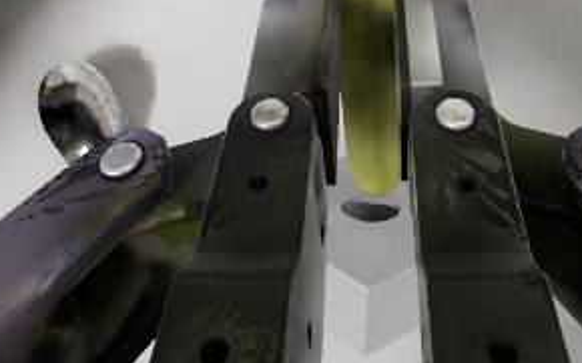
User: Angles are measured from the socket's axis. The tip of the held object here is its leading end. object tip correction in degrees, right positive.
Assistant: -5
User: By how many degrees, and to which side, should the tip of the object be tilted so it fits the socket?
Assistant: 5° to the left
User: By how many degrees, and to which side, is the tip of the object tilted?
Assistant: 5° to the right
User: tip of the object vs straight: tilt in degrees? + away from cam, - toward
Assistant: -5°
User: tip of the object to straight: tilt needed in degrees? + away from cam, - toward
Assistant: +5°
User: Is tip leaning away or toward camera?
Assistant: toward
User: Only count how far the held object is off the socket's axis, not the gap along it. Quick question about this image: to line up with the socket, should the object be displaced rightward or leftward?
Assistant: It should be displaced leftward.
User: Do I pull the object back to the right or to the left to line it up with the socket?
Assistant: left
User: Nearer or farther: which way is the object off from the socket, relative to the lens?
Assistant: Nearer
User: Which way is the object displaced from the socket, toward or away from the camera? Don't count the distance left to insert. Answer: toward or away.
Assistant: toward
